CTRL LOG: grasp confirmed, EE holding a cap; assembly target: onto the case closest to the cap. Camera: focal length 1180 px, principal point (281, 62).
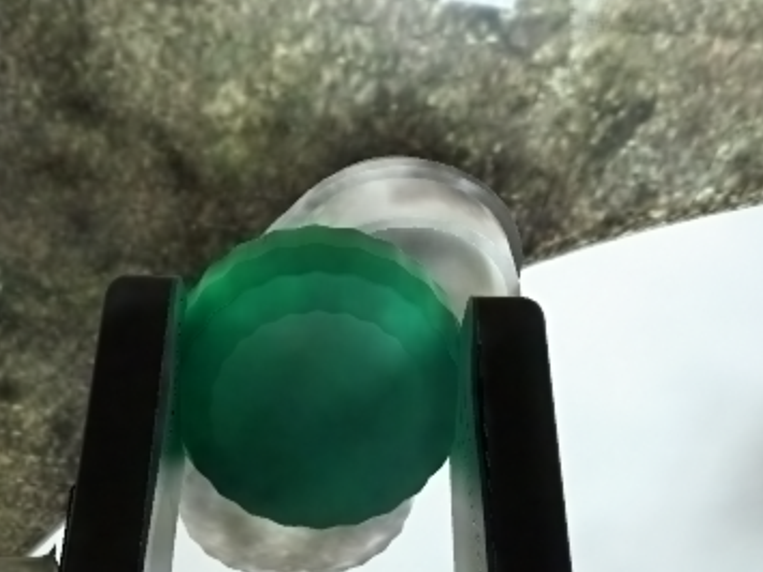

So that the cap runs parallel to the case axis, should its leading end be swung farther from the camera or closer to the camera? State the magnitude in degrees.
Closer, 16°
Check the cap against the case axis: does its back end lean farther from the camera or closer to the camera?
Closer
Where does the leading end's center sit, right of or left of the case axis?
Left
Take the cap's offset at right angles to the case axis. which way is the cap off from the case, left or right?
left
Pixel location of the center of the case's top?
(403, 312)
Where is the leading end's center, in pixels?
(316, 361)
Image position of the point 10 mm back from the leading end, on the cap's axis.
(318, 410)
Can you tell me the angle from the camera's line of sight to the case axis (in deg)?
42°
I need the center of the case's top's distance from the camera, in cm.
13.8 cm
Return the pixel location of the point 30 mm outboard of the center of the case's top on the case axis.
(436, 535)
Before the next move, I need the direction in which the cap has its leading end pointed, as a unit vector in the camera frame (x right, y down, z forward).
[0.01, -0.24, 0.97]
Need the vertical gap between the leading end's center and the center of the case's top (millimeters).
7 mm
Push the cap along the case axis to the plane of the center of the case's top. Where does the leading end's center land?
(314, 314)
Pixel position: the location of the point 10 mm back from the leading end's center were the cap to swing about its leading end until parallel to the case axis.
(320, 432)
